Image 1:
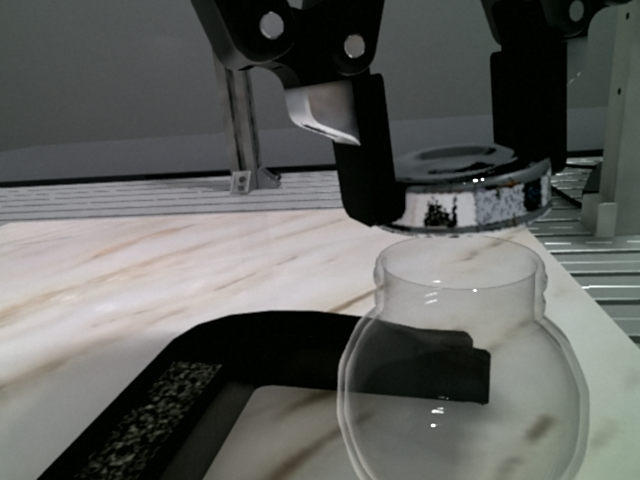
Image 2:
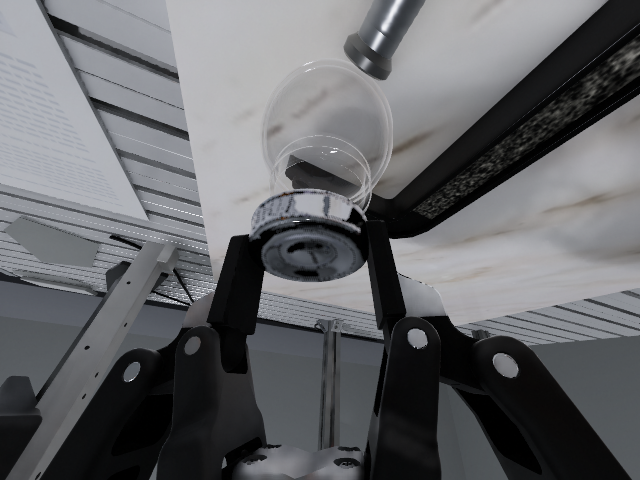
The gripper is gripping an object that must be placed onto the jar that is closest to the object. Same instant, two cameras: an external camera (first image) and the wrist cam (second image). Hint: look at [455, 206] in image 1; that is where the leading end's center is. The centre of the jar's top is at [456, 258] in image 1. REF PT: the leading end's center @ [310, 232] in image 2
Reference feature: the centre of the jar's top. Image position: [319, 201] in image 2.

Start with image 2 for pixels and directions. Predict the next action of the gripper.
Tilt the object's rear end 4° left, pivoting on its leading end. Move the object 2.2 mm right and 7.1 mm towards the camera. Then guide it straight on.
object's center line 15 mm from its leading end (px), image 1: [452, 157]
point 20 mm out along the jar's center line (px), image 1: [457, 191]
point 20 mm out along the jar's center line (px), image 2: [315, 235]
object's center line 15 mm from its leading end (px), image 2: [308, 260]
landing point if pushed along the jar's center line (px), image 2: [313, 210]
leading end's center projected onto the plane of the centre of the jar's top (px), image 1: [454, 249]

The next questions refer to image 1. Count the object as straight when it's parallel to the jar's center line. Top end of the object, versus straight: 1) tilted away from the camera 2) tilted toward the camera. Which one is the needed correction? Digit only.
1

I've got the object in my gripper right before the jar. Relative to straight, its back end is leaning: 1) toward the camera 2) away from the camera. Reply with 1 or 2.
1

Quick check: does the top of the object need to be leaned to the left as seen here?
No.

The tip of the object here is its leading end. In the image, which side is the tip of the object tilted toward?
Right

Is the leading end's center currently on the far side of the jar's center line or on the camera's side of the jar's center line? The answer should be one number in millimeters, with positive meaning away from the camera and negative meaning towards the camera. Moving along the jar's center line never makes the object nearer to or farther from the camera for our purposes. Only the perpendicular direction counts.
+7.4
